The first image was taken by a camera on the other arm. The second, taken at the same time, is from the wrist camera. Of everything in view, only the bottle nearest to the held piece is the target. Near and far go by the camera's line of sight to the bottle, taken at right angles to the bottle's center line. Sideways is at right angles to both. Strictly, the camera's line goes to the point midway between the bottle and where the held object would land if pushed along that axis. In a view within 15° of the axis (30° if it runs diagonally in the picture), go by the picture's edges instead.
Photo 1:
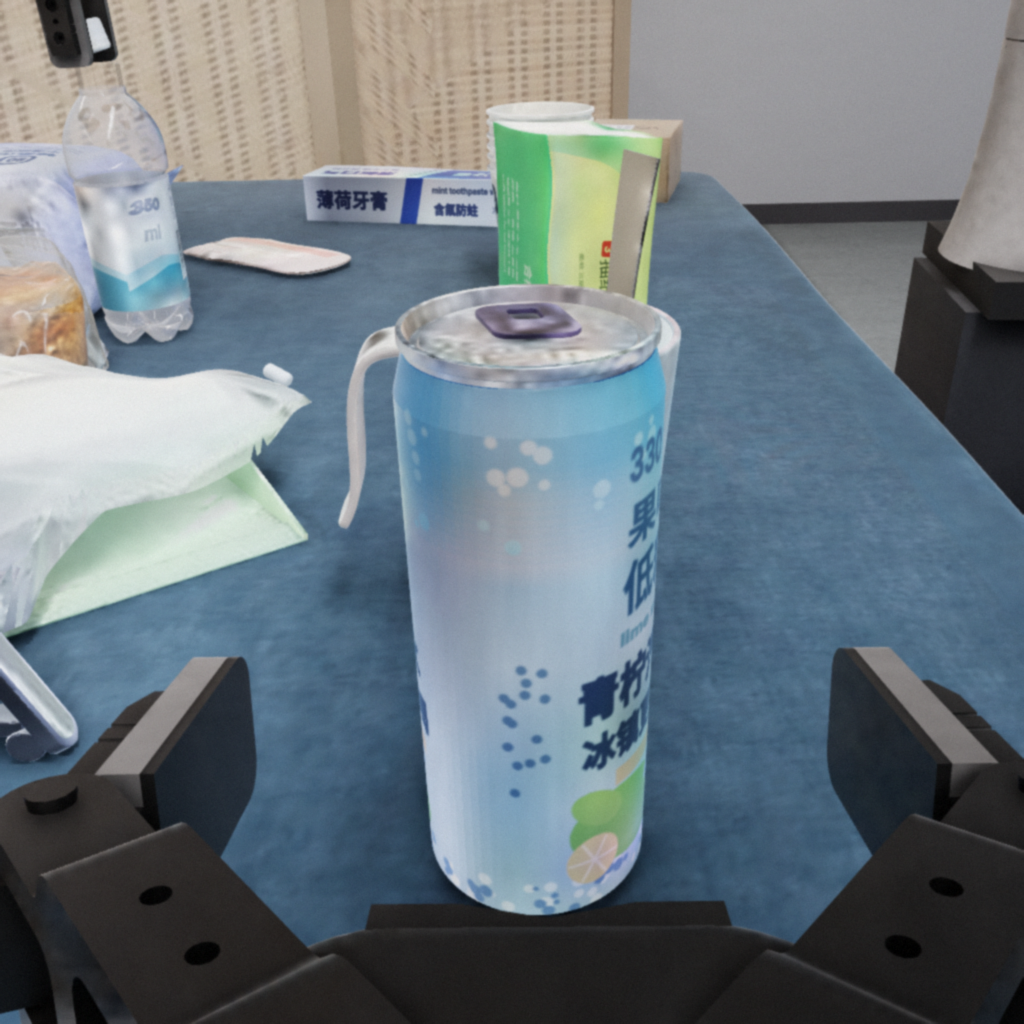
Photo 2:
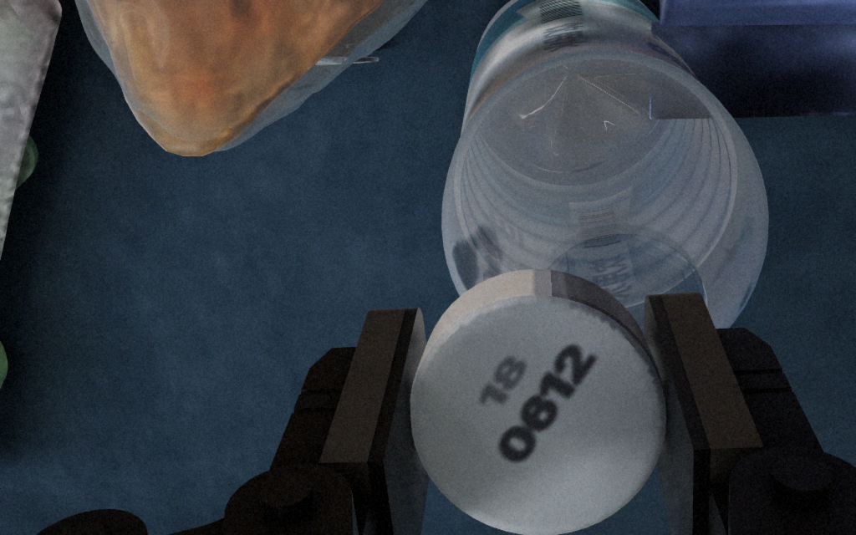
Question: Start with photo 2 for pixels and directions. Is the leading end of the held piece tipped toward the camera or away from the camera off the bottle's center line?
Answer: away
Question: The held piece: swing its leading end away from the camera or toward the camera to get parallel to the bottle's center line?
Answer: toward
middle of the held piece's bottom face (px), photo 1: (85, 54)
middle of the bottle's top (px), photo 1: (97, 64)
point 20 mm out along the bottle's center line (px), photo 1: (89, 25)
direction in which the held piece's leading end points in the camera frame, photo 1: [0.26, 0.84, 0.47]
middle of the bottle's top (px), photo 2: (627, 356)
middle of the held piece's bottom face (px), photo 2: (536, 378)
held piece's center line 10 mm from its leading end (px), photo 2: (536, 403)
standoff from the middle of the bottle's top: 5.8 mm
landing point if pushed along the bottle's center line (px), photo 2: (535, 355)
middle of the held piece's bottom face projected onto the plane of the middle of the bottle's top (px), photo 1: (87, 66)
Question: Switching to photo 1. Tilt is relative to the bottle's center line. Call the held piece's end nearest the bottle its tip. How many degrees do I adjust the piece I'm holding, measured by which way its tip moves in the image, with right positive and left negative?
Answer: -13°
